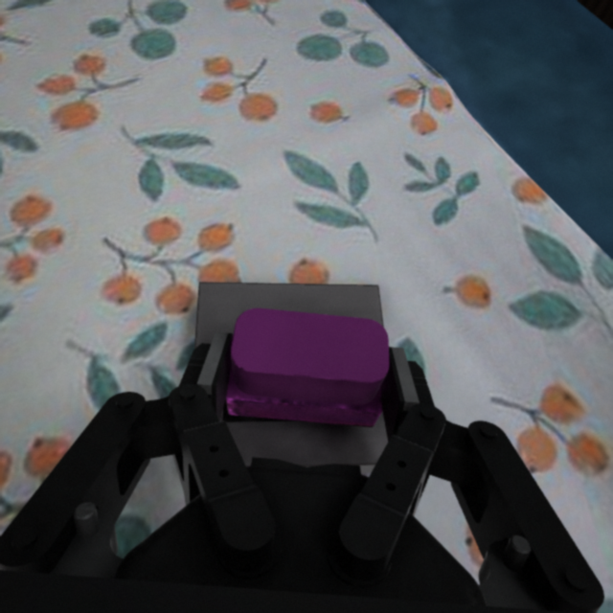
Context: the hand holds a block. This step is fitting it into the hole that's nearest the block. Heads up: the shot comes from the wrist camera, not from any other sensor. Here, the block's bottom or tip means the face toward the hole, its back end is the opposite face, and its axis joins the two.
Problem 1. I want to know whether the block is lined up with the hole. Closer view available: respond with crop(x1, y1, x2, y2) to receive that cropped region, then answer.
crop(160, 300, 460, 600)
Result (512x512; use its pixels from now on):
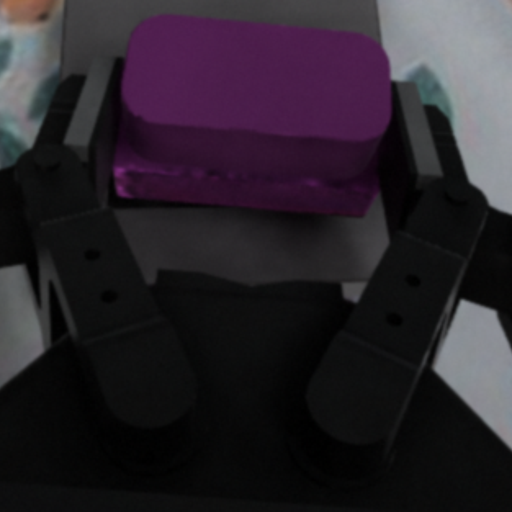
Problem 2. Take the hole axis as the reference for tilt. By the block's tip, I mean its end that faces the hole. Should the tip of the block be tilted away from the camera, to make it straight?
Yes
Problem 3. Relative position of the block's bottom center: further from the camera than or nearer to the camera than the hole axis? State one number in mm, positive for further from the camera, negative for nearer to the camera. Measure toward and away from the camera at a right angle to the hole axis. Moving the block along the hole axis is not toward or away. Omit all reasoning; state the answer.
-1.9
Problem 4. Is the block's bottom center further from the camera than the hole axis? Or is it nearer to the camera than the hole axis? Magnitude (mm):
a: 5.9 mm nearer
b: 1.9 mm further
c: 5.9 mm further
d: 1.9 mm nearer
d
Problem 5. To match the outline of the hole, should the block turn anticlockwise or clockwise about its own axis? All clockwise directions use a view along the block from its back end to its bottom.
Anticlockwise
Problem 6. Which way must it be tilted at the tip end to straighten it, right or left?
left
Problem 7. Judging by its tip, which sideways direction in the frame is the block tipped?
Right
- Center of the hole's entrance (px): (230, 143)
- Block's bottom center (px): (245, 149)
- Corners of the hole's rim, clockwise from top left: (109, 84), (343, 84), (355, 205), (104, 209)
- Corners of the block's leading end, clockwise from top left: (133, 84), (363, 106), (365, 218), (115, 196)
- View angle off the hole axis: 18°
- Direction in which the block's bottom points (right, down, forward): [-0.08, 0.54, 0.84]
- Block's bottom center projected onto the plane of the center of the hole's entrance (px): (243, 154)
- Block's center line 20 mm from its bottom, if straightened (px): (253, 124)
